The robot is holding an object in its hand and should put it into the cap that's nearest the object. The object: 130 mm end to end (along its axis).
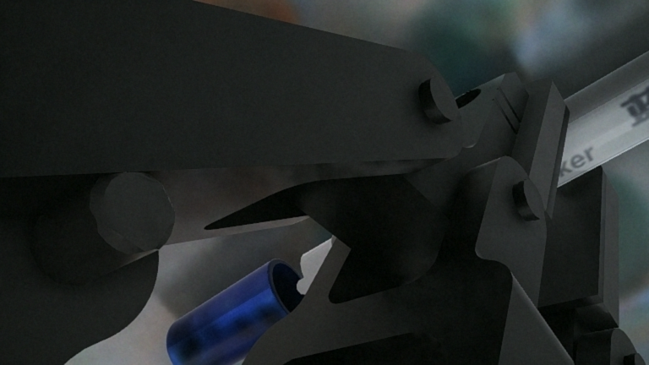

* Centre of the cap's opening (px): (292, 291)
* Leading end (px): (298, 290)
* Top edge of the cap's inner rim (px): (277, 263)
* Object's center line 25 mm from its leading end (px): (394, 236)
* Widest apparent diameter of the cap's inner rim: 63 px
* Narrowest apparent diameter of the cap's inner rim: 28 px
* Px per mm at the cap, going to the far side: 2.0
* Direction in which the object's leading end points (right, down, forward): [-0.81, 0.50, 0.31]
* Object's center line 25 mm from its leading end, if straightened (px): (393, 235)
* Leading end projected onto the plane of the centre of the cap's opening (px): (294, 292)
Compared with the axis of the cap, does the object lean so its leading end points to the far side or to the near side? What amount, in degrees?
0 deg
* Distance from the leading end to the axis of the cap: 1 mm
